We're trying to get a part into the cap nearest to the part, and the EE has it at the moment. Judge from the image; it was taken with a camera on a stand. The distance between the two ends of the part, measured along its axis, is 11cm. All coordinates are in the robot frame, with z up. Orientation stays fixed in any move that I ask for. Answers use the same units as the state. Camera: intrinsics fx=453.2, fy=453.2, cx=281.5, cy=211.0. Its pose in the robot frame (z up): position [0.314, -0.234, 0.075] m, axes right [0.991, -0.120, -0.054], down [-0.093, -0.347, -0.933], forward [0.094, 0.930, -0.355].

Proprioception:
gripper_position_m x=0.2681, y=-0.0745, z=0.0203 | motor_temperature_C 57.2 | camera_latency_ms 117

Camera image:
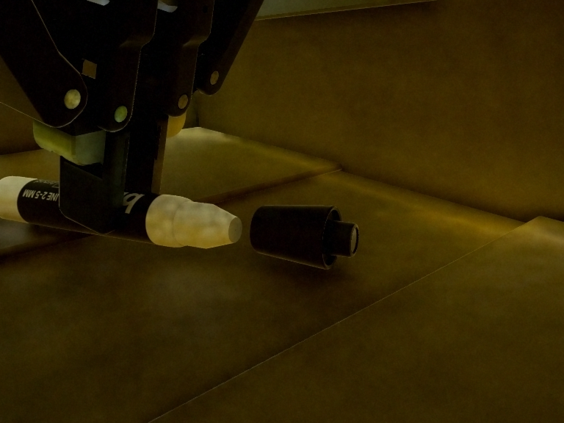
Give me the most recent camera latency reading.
117 ms
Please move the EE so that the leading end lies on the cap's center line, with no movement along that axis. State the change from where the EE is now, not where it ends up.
x=0.0030, y=0.0049, z=-0.0013
